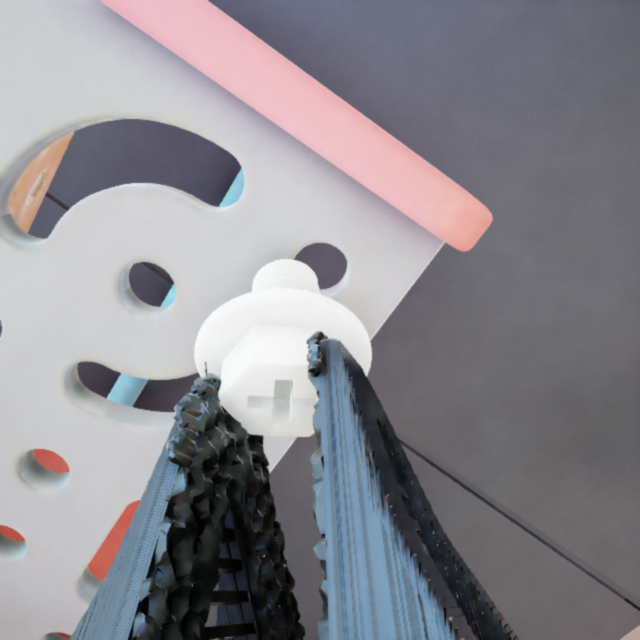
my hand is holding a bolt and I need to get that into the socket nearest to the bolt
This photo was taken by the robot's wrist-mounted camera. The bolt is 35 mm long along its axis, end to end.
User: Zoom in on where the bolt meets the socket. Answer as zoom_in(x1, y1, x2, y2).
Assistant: zoom_in(190, 190, 450, 450)
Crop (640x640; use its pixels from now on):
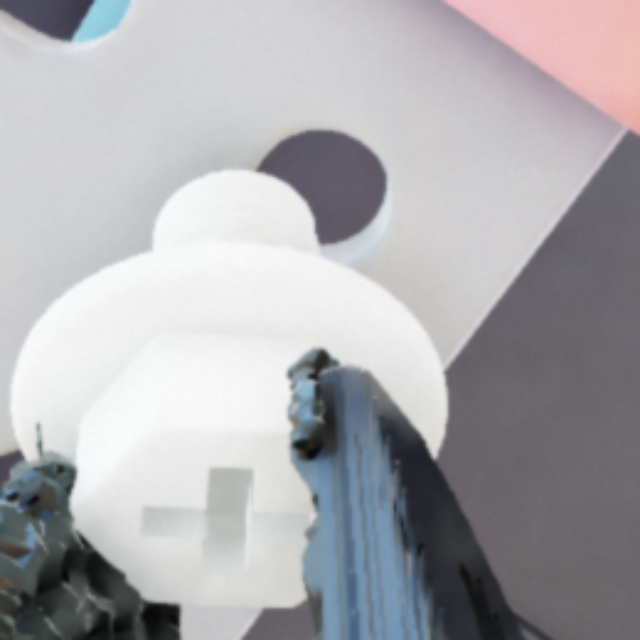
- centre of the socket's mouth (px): (320, 201)
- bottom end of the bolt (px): (238, 220)
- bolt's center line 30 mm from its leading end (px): (232, 466)
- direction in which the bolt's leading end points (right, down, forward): [-0.03, -0.68, 0.74]
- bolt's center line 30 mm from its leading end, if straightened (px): (211, 337)
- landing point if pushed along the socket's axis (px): (250, 174)
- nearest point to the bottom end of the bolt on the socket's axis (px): (320, 251)

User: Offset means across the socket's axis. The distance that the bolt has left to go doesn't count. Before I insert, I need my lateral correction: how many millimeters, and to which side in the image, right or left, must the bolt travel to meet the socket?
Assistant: 7.6 mm, right

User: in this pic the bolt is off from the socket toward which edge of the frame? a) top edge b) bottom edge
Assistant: a

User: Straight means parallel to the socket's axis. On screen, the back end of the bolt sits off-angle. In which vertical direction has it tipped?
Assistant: Down

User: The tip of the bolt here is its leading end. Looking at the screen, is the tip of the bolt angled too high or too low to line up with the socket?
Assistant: Too high

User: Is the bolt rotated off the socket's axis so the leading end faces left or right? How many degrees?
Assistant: left, 2°

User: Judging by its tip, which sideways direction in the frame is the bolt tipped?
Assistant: Left
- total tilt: 22°
